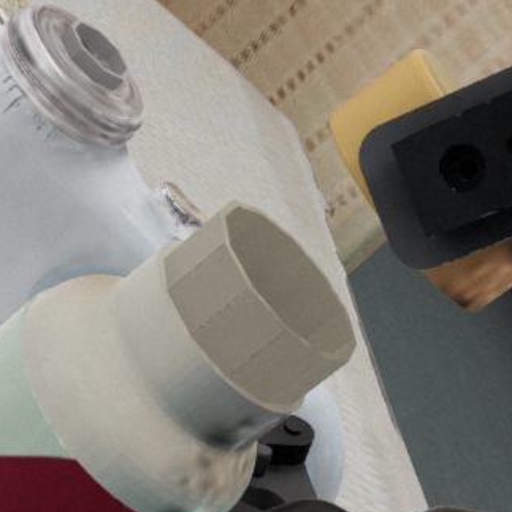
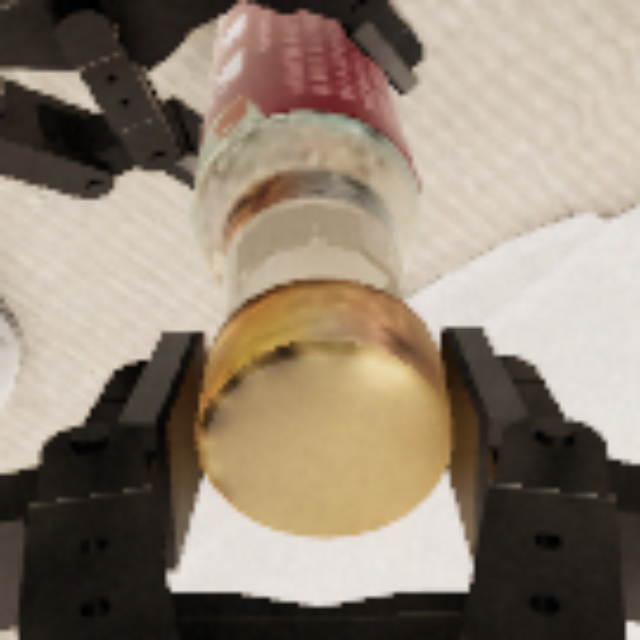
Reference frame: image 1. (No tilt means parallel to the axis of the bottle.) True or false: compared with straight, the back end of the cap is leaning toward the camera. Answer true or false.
false
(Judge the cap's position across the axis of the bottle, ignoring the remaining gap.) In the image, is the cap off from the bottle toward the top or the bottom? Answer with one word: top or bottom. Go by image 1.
bottom
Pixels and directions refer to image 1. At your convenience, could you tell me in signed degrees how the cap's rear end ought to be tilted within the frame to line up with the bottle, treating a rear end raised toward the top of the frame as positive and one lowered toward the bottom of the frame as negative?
+2.3°
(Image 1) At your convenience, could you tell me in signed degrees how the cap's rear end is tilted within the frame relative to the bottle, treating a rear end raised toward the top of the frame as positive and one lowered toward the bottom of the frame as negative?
-2.3°
